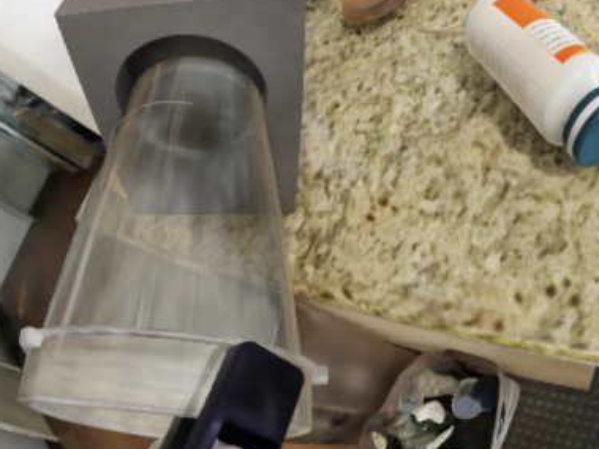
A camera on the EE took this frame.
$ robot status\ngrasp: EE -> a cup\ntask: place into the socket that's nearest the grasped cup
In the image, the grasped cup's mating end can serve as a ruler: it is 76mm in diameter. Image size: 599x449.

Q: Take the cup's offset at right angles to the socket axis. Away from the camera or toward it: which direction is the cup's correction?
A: Toward the camera.

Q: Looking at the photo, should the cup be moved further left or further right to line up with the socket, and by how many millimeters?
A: Further left, 3.5 mm
